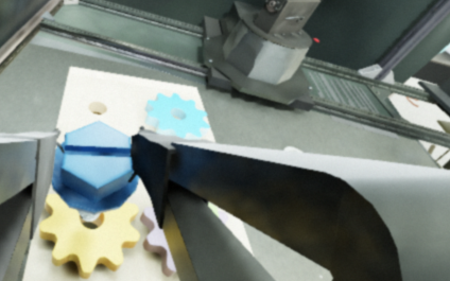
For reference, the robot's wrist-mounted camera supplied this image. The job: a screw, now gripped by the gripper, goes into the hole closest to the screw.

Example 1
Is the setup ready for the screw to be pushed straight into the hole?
Not yet. Swing the screw's top 2 deg to the right and 9 deg further from the camera, pivoting on its leading end. Move the screw 1.9 mm to the right and 4.3 mm further from the camera. Then guide it straight in.
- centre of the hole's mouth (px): x=92, y=216
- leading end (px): x=89, y=211
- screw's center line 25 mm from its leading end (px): x=93, y=190
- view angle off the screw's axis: 19 deg
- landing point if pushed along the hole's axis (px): x=86, y=223
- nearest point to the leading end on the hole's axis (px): x=95, y=204
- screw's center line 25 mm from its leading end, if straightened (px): x=97, y=183
